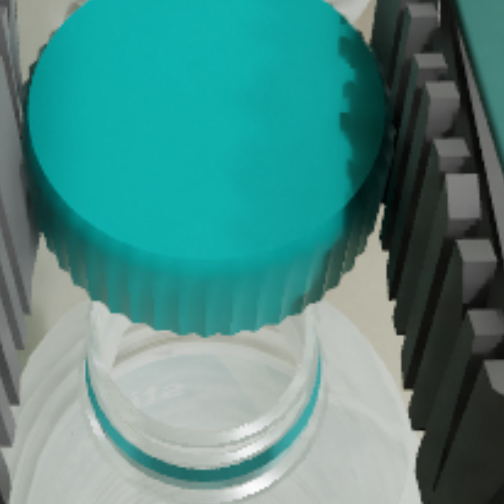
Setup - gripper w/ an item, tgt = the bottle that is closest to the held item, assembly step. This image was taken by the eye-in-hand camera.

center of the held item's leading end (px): (205, 170)
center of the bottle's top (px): (202, 324)
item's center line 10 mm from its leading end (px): (205, 110)
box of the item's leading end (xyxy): [32, 33, 380, 338]
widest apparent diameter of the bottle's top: 239 px
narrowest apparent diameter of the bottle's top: 223 px
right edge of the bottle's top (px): (322, 324)
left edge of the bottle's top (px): (83, 325)
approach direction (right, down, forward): [0.02, 0.57, 0.82]
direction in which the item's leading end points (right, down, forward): [0.02, 0.57, 0.82]
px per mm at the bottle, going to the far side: 8.1
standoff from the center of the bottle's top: 33.3 mm
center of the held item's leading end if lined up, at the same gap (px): (200, 187)
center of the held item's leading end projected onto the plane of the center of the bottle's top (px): (206, 310)
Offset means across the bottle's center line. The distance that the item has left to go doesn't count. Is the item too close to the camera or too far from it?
Too far
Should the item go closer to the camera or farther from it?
Closer
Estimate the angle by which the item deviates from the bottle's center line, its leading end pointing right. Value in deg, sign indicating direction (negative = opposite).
0
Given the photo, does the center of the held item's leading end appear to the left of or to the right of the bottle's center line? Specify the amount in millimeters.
right, 0.5 mm
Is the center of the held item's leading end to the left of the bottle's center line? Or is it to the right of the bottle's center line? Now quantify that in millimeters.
right, 0.5 mm
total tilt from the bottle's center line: 1°
